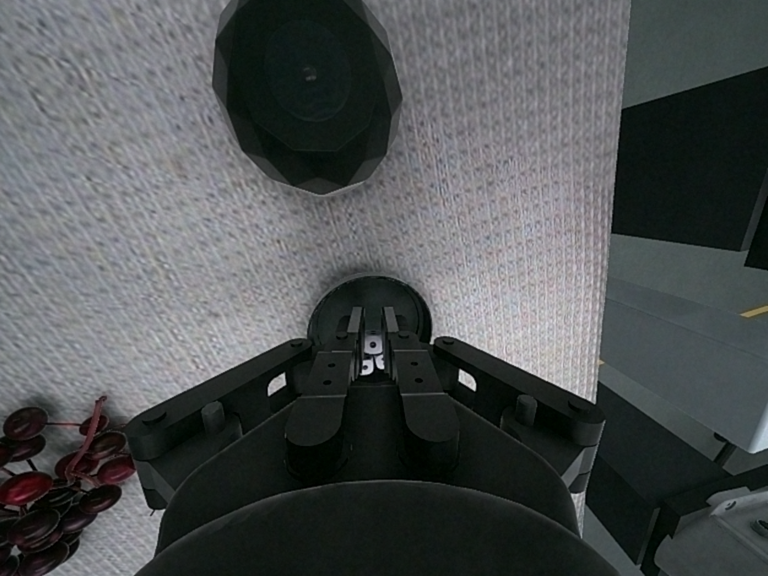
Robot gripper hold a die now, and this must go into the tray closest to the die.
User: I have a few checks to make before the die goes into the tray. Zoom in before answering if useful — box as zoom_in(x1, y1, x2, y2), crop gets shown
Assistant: zoom_in(270, 260, 480, 470)
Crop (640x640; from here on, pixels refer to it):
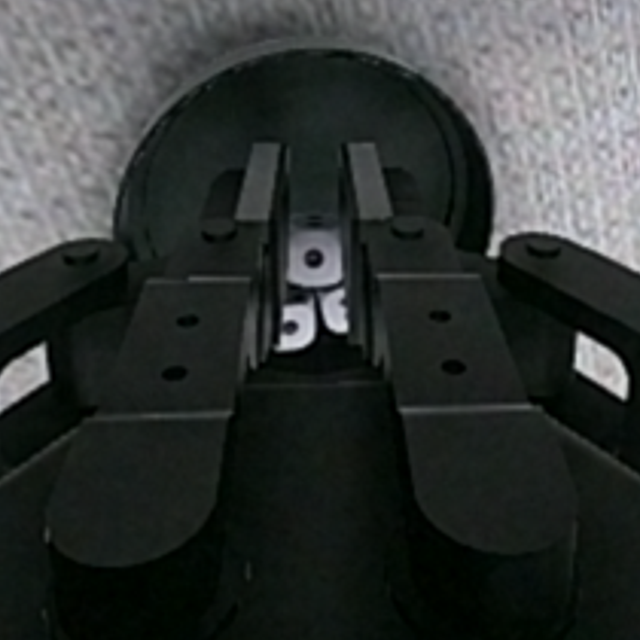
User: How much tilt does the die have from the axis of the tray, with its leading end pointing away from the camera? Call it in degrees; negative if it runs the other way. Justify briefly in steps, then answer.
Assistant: If it were straight, the die would be seen about 31° from end-on
It's seen about 19° from end-on
Its back end leans 31 - 19 = 12° closer to the camera, so its leading end points farther from the camera
So: 12
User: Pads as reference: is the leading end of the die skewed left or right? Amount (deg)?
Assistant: 0°
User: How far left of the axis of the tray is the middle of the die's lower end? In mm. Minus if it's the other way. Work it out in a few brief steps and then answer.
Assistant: Leading end at (314, 238), tray at (312, 233)
Gap along the axis ≈ 1.4 mm
Pushed straight in, it lands at (313, 235)
Its miss has a component of 0.7 px right
Scale that way ≈ 4.77 px/mm
Offset = 0.7 / 4.77 = 0.1 mm
So: -0.1
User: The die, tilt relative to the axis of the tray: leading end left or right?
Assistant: Right
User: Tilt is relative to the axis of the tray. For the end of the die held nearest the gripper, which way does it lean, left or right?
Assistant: left
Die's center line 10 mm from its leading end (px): (313, 255)
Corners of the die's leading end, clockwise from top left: (287, 211), (342, 213), (340, 265), (286, 264)
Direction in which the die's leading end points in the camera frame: [-0.03, -0.15, 0.99]
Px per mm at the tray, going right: 4.8
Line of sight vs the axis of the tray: 31°
